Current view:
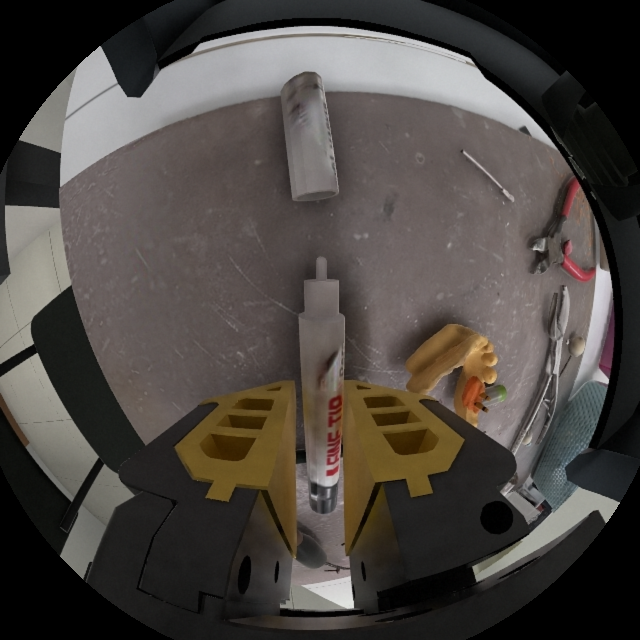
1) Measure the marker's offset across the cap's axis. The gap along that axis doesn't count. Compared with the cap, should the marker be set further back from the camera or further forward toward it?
Further back
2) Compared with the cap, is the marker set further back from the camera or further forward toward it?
Further forward
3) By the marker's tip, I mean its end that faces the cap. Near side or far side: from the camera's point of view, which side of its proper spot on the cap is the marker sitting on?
Near side
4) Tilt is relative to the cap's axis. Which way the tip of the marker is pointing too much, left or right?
It points too much to the right.
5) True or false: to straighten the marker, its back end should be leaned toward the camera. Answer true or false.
false
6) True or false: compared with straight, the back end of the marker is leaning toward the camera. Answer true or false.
true
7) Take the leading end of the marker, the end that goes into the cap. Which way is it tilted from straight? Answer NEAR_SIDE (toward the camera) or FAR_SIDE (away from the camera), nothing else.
FAR_SIDE
